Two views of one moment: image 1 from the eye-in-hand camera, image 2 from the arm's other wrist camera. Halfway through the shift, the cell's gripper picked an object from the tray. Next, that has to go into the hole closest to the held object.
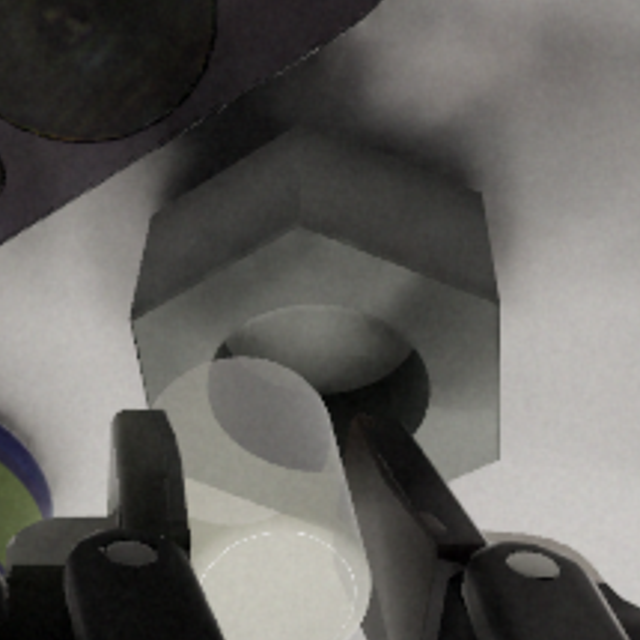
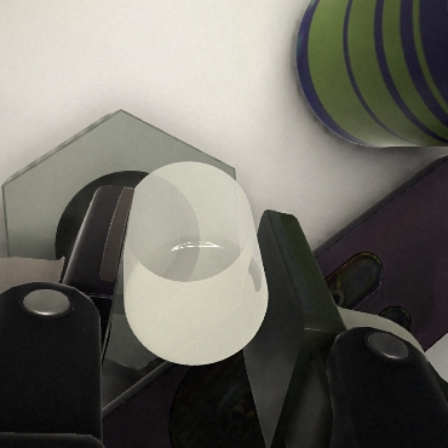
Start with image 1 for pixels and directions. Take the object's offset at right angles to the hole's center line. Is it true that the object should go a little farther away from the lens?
No
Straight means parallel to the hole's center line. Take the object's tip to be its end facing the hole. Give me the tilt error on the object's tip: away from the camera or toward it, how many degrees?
Away from the camera, 14°
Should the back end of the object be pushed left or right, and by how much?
Left, 11°
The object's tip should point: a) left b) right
b
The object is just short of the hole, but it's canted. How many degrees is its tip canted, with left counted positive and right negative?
+11°
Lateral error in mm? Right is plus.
-10.7 mm
